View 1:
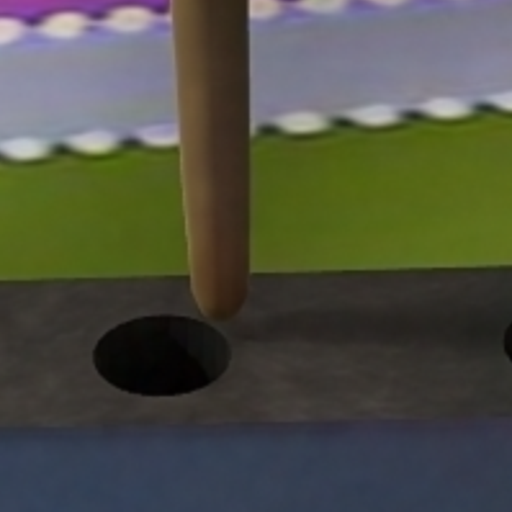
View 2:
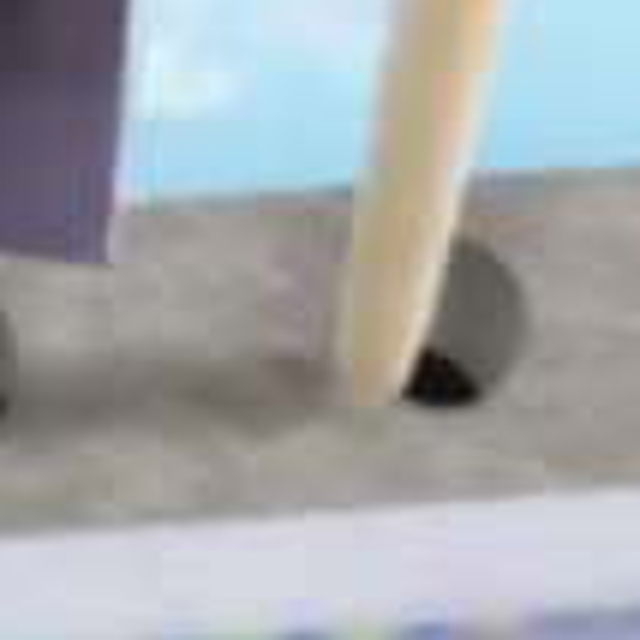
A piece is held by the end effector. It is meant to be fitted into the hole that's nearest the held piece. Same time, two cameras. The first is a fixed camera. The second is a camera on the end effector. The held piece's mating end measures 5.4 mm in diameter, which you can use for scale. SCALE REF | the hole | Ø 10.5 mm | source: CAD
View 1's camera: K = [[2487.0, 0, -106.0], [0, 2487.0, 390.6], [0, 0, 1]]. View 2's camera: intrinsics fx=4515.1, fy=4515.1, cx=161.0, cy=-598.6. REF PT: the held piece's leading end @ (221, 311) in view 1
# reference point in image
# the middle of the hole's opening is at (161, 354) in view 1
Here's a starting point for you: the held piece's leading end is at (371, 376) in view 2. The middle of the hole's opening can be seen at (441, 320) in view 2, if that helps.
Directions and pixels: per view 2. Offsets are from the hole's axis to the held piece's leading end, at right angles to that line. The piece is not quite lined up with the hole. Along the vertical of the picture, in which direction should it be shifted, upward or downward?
Upward
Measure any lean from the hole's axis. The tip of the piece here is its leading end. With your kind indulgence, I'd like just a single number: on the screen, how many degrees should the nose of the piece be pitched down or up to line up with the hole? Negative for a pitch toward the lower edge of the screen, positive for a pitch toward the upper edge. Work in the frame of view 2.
+7°
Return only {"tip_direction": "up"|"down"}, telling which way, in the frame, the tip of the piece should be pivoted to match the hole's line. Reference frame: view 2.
{"tip_direction": "up"}
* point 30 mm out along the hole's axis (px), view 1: (151, 7)
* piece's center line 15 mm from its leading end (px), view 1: (217, 160)
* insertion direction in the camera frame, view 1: [0.09, 0.80, 0.60]
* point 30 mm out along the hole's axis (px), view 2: (480, 203)
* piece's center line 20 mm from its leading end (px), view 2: (392, 260)
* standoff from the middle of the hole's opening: 1.5 mm
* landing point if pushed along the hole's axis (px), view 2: (370, 381)
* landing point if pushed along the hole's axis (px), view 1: (221, 327)
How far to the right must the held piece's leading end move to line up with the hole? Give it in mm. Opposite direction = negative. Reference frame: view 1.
-4.6
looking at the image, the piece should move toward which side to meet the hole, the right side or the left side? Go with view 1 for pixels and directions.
the left side
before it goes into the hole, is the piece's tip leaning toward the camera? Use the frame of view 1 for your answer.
no
